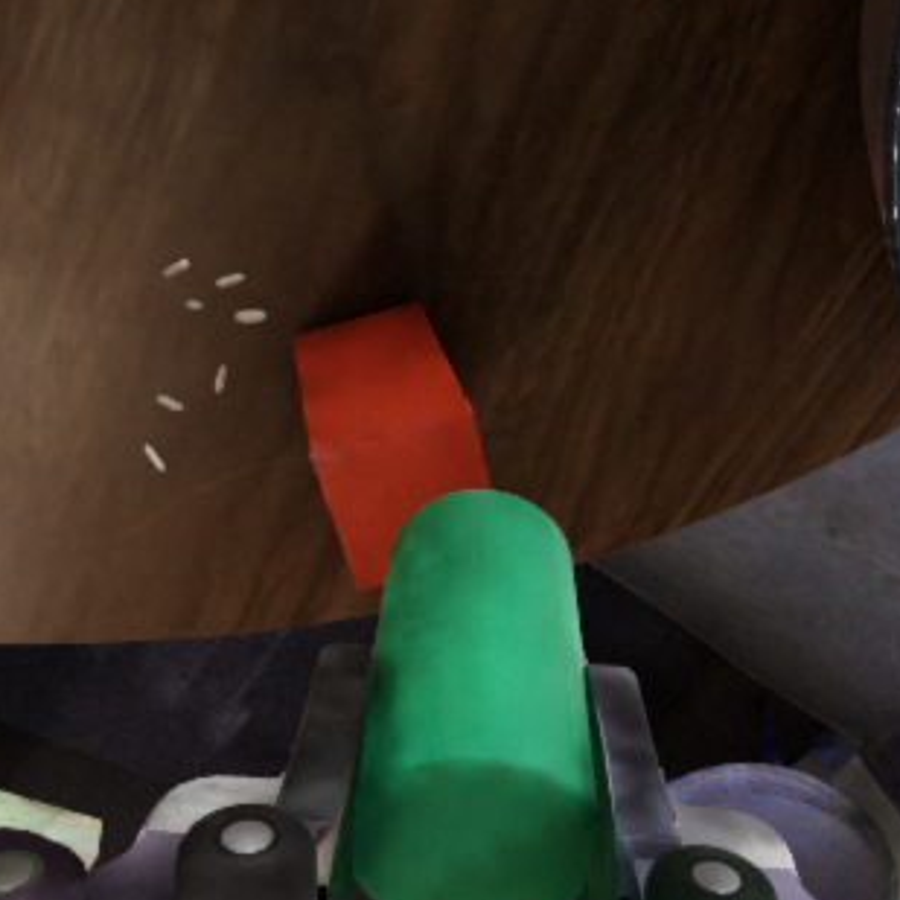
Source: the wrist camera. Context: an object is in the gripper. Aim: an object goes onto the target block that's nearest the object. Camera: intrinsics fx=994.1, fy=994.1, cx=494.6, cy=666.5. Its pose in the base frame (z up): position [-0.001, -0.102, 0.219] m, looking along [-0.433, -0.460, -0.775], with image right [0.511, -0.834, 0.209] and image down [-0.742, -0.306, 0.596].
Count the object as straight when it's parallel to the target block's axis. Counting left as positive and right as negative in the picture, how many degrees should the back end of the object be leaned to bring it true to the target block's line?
-11°
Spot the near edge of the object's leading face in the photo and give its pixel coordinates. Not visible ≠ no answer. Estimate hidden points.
(455, 488)
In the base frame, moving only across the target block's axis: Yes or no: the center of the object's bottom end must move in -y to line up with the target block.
No
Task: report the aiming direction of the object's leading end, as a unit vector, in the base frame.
[0.10, -0.19, -0.98]
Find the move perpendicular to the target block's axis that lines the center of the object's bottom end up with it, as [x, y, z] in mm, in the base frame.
[-5.1, 5.3, 0.0]
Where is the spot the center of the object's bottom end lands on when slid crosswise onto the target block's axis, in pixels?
(436, 582)
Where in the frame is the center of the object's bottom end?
(480, 568)
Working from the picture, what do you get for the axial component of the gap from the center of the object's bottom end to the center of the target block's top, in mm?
25.2
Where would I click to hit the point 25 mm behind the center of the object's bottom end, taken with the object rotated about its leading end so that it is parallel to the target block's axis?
(515, 661)
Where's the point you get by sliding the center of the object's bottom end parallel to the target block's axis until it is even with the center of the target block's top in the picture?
(452, 495)
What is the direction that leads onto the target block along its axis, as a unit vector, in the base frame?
[0.00, 0.00, -1.00]
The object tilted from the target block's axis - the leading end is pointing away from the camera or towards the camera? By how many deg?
4 degrees away
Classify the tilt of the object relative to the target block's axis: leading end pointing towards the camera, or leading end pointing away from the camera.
Away
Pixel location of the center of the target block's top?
(413, 507)
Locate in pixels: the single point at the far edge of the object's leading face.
(502, 641)
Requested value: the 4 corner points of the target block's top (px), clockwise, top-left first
(309, 457), (473, 410), (506, 551), (358, 594)
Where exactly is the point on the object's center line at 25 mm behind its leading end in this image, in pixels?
(477, 661)
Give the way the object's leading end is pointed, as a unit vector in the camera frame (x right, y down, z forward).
[0.00, -0.60, 0.80]
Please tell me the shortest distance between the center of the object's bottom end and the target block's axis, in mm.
7.3
